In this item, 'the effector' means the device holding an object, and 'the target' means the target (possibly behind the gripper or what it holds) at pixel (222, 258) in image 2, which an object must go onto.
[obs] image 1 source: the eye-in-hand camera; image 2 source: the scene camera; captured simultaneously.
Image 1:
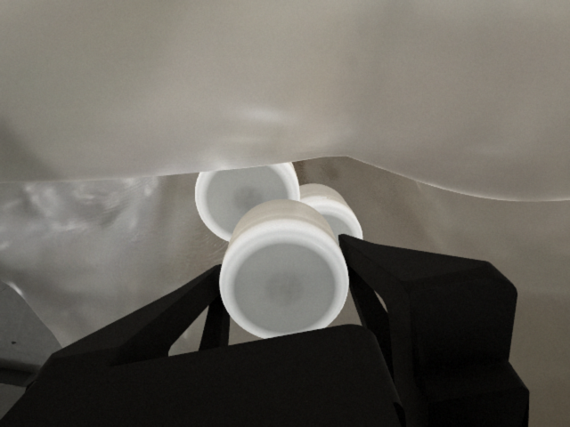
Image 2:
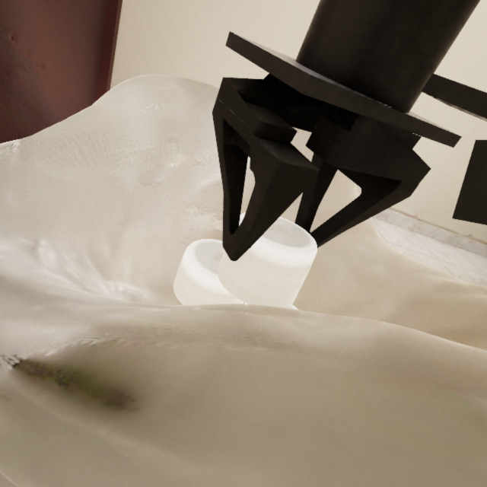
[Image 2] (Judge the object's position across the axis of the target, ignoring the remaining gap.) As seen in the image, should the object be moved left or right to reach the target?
Left
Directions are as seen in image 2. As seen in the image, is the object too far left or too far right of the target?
Too far right
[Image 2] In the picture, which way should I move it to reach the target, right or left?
left
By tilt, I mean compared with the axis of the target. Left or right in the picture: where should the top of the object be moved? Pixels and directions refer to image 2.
Right
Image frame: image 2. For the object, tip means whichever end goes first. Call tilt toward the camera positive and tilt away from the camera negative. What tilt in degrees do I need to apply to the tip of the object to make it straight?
-3.2°
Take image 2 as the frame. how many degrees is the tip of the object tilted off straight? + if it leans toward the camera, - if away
+3.2°
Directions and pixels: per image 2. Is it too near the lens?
Yes
